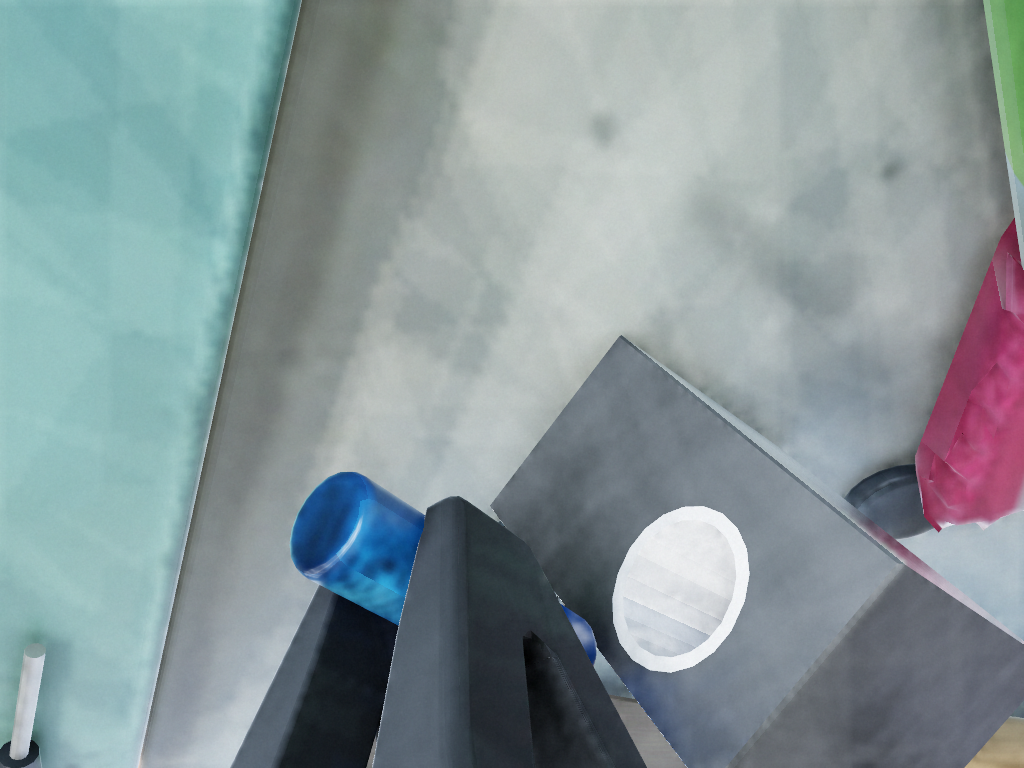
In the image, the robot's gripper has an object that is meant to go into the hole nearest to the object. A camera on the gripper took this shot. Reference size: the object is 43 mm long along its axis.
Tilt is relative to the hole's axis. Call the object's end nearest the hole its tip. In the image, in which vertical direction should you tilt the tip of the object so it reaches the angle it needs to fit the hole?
Up
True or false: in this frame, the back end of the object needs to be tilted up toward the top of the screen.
False
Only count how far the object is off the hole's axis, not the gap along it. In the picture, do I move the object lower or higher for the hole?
Move it higher in the picture.
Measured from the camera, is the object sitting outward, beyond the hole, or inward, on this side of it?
Outward
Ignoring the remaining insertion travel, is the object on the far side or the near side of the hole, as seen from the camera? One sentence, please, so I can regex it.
It is on the far side.
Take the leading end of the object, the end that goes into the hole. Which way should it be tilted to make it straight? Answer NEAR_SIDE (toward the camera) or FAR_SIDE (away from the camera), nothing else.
NEAR_SIDE
